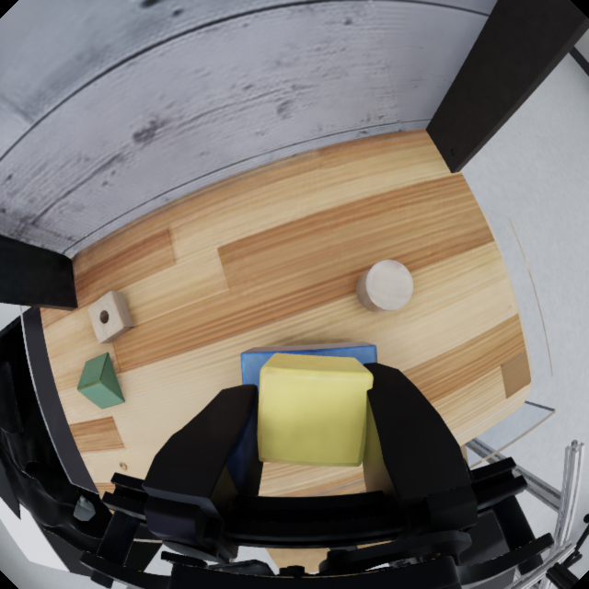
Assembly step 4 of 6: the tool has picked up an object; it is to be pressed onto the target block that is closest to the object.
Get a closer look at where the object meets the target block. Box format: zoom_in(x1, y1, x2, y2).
zoom_in(210, 220, 480, 490)
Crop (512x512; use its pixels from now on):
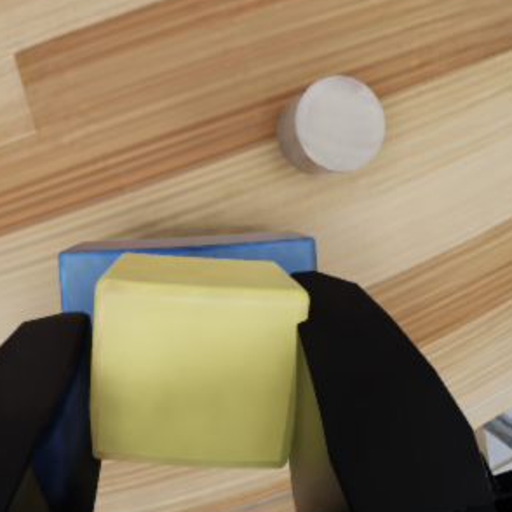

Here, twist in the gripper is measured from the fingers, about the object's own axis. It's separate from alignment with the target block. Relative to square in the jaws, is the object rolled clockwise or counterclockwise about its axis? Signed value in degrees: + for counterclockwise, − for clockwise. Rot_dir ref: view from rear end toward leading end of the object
-7

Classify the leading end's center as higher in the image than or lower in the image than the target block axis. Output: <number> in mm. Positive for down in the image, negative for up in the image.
+0.4

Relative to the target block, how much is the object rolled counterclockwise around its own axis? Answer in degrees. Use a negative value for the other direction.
-7

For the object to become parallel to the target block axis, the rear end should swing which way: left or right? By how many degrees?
Right, 1 degree

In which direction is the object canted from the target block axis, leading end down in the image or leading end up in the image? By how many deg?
Up, 1 degree
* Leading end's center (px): (193, 329)
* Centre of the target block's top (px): (190, 307)
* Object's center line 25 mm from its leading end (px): (195, 373)
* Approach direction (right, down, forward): [0.04, 0.10, 0.99]
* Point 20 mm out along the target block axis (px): (192, 330)
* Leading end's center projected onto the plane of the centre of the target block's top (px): (192, 309)
